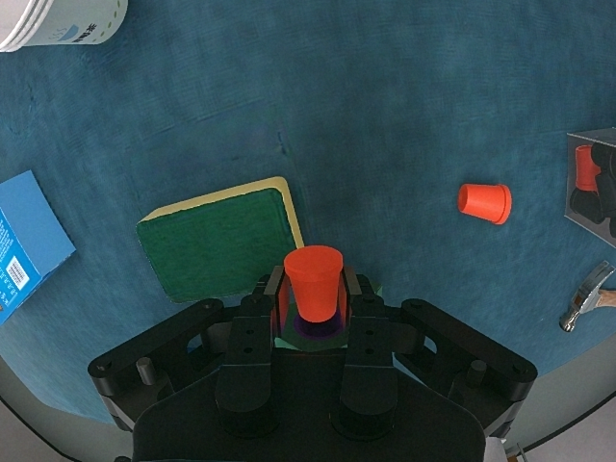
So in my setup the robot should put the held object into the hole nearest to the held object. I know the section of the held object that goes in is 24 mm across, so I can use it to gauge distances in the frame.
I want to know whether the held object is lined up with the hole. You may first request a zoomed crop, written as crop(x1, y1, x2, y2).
crop(260, 220, 420, 380)
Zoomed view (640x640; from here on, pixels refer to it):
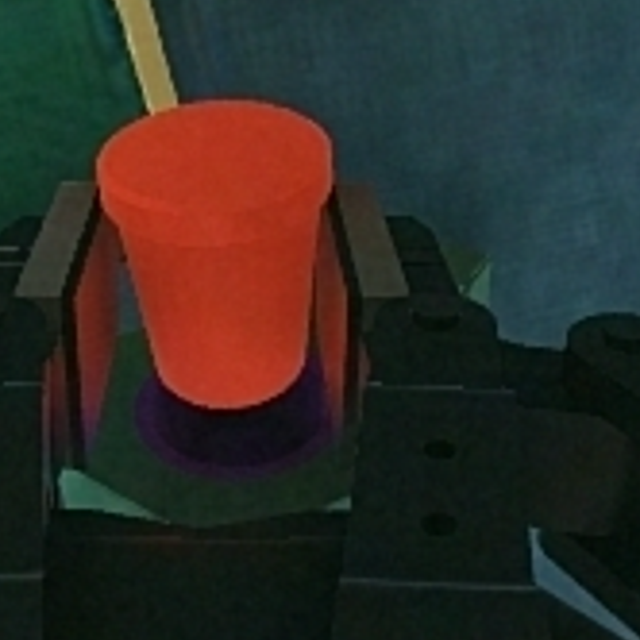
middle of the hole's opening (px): (239, 404)
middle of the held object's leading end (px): (231, 363)
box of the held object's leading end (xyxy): [157, 320, 305, 411]
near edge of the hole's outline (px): (245, 466)
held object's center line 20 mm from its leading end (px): (221, 243)
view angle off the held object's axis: 52°
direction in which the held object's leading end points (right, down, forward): [0.08, 0.92, 0.38]
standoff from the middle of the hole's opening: 17.9 mm
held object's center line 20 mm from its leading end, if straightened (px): (221, 246)
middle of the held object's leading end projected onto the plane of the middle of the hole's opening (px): (239, 454)
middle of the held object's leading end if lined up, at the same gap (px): (232, 315)
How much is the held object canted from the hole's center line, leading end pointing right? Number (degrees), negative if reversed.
0
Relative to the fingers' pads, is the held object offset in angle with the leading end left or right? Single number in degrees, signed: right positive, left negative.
+4
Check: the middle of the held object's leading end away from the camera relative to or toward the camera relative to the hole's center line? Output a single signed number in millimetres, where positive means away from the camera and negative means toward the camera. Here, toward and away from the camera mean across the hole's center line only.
-11.1
